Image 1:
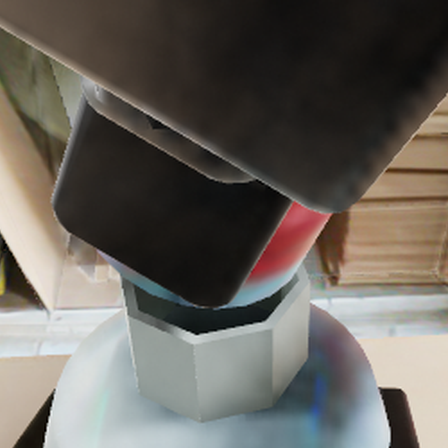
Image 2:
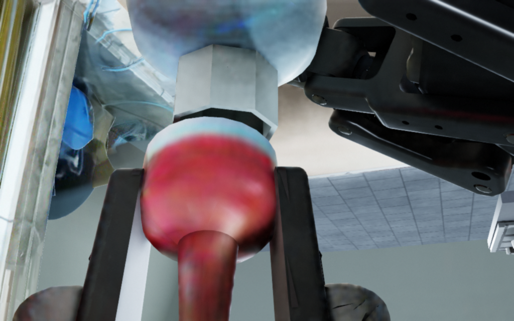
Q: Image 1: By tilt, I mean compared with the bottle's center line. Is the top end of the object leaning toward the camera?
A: Yes
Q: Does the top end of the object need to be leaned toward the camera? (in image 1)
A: No
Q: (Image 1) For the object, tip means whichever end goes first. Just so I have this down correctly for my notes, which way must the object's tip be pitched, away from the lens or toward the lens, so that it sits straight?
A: Toward
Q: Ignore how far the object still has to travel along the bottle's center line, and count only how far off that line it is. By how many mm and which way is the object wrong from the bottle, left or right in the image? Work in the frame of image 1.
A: 1 mm left
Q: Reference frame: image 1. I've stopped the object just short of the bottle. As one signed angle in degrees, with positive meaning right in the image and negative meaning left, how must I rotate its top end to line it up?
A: -20°
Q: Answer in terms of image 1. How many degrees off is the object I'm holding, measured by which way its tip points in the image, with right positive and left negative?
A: -20°
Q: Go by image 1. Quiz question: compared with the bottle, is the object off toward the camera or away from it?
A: Away from it
